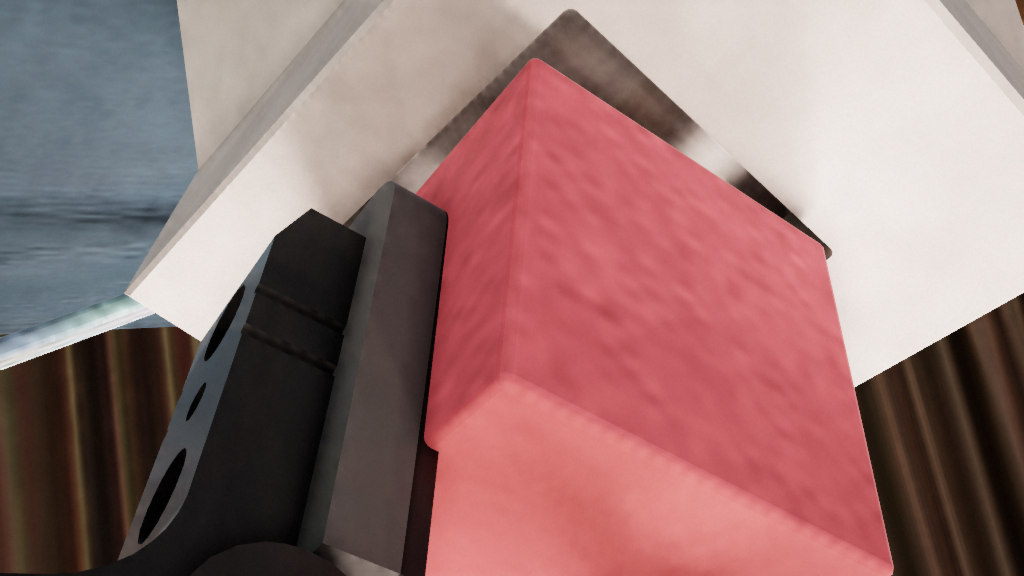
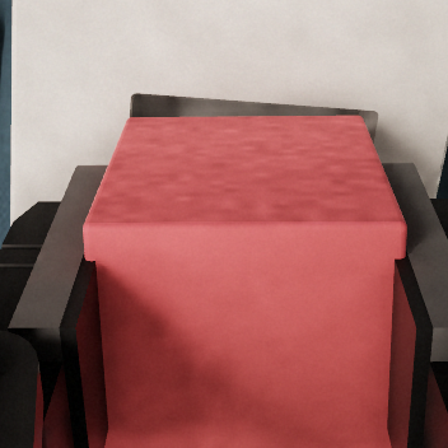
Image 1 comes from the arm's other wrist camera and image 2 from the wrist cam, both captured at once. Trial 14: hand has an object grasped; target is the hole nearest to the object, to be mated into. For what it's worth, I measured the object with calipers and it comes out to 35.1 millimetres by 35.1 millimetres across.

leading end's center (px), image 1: (571, 263)
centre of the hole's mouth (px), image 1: (572, 249)
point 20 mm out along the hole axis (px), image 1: (563, 387)
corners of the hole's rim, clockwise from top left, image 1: (321, 244), (570, 4), (836, 253), (574, 424)
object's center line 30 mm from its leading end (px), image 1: (561, 524)
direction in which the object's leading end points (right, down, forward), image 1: [0.07, -0.71, 0.70]
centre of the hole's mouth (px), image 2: (243, 211)
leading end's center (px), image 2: (245, 221)
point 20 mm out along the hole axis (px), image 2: (253, 287)
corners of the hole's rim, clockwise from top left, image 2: (131, 92), (379, 111), (341, 316), (117, 304)
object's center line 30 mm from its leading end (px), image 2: (245, 337)
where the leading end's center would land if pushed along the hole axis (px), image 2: (244, 212)
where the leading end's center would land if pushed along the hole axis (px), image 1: (572, 247)
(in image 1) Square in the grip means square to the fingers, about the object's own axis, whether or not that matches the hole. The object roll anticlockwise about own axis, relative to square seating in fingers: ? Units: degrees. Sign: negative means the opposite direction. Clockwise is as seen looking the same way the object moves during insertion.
-0.3
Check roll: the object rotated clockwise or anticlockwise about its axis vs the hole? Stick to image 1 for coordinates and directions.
anticlockwise
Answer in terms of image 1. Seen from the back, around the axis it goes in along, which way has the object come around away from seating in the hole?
Counterclockwise
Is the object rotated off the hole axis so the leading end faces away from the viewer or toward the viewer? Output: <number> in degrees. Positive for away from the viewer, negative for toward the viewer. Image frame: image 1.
-5.8
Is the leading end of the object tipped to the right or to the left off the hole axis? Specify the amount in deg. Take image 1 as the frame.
left, 1.1°
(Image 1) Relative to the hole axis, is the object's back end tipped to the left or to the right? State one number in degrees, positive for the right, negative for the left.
1.1
